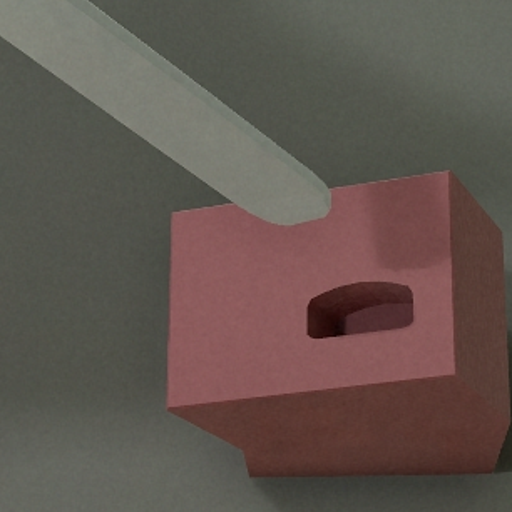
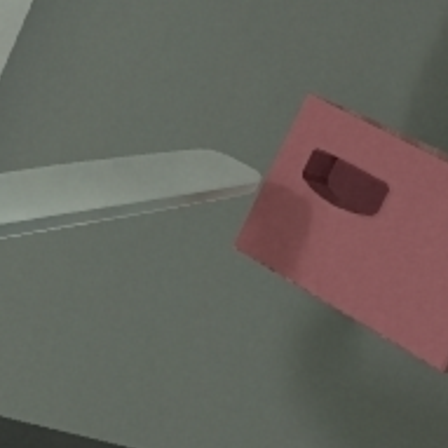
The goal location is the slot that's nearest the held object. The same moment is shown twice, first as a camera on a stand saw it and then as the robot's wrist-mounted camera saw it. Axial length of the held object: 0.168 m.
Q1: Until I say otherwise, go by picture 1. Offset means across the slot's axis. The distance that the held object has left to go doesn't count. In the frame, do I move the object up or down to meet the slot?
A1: down
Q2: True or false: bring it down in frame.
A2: True
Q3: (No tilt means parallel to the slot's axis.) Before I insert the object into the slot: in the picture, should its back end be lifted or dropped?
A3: Dropped
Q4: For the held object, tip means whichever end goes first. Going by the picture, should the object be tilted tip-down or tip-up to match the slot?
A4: tip-up
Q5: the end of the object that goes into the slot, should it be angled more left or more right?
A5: left
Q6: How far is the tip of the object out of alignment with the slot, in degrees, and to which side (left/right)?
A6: 11 degrees, right
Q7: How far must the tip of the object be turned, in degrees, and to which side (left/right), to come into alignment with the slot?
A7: 11 degrees, left
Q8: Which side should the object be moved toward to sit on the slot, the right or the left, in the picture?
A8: left
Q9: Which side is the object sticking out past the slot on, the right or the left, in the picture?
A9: right
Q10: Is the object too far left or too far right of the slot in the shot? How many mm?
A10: Right, 4.0 mm
